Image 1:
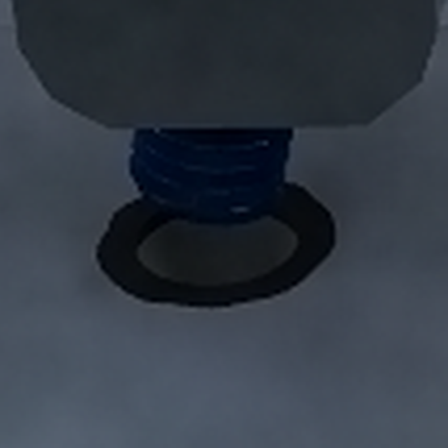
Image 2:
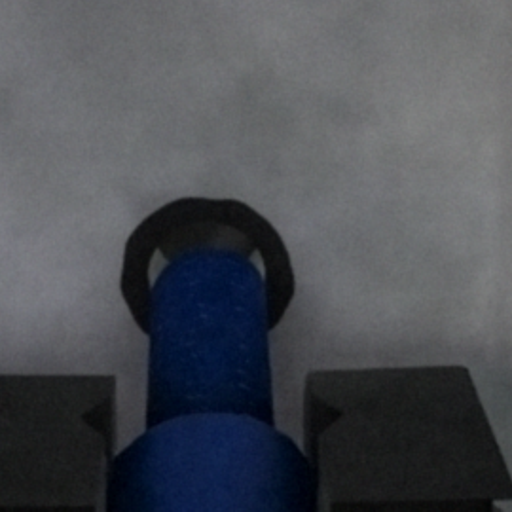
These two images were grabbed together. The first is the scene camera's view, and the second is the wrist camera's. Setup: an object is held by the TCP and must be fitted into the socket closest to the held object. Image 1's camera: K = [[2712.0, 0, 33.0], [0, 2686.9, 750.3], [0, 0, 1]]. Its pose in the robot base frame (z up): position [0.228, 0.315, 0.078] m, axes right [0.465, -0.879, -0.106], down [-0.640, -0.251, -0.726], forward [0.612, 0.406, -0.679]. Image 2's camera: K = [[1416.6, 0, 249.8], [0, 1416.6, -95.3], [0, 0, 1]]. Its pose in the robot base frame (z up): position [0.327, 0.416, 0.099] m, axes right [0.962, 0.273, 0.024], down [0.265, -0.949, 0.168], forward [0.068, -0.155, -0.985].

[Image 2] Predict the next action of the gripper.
Swing the object's tail end 11° toward the viewer, pivoting on its leading end. Then guide it straight in.
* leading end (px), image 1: (204, 183)
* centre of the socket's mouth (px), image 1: (216, 239)
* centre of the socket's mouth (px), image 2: (206, 277)
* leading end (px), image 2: (208, 290)
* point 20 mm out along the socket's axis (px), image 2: (204, 416)
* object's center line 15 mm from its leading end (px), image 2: (210, 436)
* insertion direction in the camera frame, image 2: [-0.02, -0.17, 0.99]
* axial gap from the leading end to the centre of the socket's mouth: 3 mm
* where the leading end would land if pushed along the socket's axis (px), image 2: (208, 271)
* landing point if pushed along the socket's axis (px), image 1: (208, 237)
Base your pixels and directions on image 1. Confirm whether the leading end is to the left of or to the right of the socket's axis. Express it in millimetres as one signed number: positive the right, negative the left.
0
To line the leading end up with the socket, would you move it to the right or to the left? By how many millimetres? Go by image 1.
0 mm
